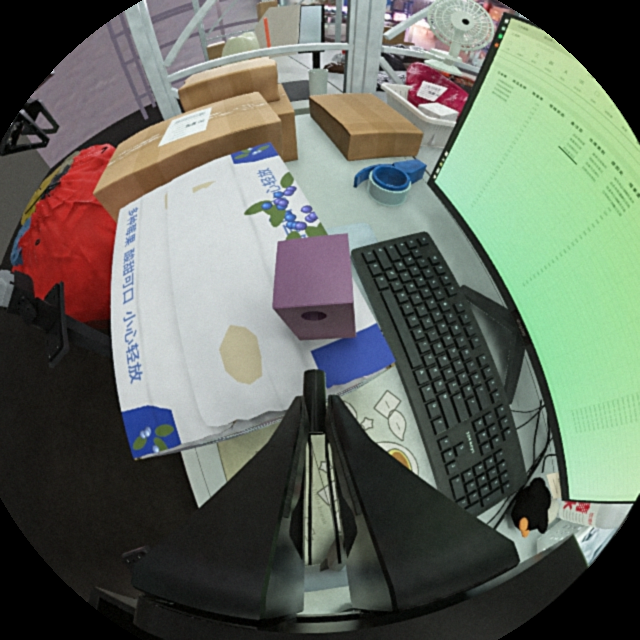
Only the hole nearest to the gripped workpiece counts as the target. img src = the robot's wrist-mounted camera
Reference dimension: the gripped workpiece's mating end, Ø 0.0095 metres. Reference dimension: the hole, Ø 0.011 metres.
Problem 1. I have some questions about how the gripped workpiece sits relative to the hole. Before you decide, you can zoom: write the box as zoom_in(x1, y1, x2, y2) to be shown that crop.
zoom_in(230, 280, 400, 450)
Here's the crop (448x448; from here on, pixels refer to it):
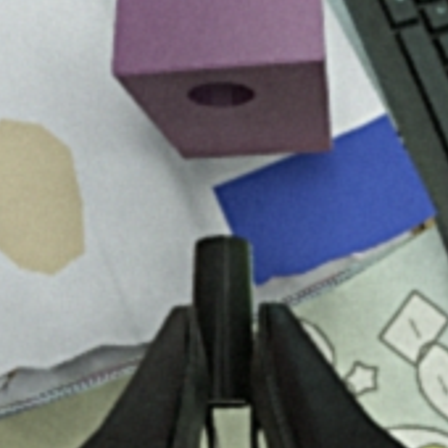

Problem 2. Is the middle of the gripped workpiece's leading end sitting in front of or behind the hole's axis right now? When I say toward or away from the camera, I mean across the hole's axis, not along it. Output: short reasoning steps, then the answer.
Leading end at (222, 244), hole at (221, 95)
Gap along the axis ≈ 23.6 mm
Pushed straight in, it lands at (221, 104)
Its miss has a component of 9.2 px away from the viewer
Scale that way ≈ 2.17 px/mm
Offset = 9.2 / 2.17 = 4.2 mm
Answer: behind

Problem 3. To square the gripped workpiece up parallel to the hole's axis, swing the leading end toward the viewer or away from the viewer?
toward
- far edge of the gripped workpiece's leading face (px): (222, 254)
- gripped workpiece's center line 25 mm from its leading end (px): (222, 402)
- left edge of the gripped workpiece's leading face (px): (193, 244)
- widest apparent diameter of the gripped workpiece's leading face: 57 px
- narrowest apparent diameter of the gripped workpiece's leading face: 20 px
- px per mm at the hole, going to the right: 6.2
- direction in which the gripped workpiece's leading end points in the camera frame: [-0.01, -0.84, 0.54]
